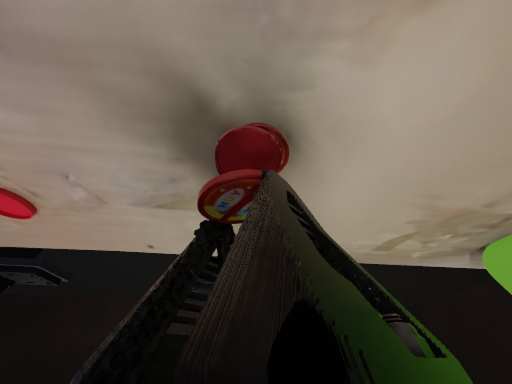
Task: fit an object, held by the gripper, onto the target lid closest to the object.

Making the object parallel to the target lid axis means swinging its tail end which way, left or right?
Left
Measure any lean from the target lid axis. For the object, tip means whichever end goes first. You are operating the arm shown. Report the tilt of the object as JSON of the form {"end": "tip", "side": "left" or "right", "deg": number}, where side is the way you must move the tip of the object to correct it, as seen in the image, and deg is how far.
{"end": "tip", "side": "right", "deg": 13}
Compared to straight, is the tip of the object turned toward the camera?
Yes
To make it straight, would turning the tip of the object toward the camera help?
No
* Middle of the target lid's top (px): [248, 160]
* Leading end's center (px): [241, 198]
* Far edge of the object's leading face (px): [238, 218]
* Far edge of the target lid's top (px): [245, 185]
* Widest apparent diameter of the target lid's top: 67 px
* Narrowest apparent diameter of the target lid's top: 57 px
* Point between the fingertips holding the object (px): [245, 201]
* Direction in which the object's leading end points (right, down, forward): [-0.20, -0.80, 0.57]
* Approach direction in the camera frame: [0.01, -0.70, 0.72]
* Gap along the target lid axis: 37.4 mm
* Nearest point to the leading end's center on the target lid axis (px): [245, 196]
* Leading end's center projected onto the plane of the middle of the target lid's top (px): [245, 163]
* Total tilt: 16°
